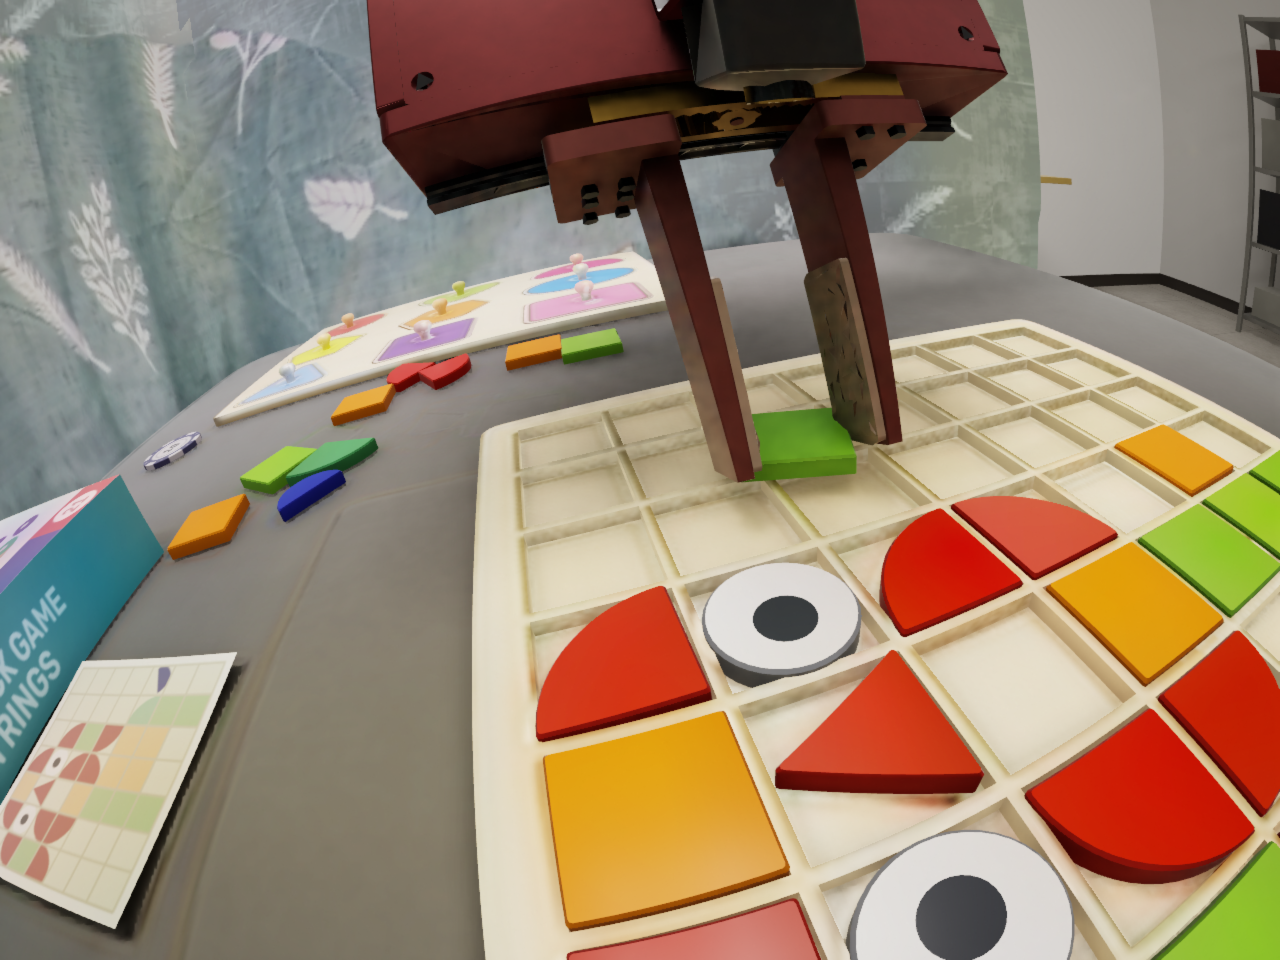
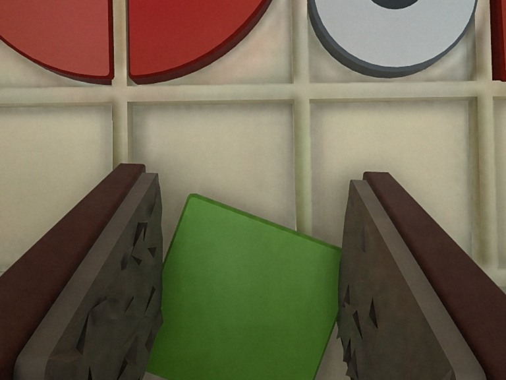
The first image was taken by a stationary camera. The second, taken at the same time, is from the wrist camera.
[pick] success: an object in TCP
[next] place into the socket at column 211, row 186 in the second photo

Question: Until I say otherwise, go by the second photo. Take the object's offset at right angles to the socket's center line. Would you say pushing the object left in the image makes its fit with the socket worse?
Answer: No
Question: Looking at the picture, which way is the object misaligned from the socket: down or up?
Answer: Down
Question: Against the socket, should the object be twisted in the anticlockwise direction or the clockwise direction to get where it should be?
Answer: anticlockwise
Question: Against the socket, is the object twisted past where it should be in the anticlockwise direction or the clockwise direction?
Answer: clockwise
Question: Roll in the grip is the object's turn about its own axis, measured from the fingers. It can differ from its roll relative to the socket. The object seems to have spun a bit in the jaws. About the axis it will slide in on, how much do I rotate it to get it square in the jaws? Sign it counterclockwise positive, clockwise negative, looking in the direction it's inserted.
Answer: 19°
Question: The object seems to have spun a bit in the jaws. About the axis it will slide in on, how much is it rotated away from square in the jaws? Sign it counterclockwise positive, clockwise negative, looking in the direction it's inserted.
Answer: -19°
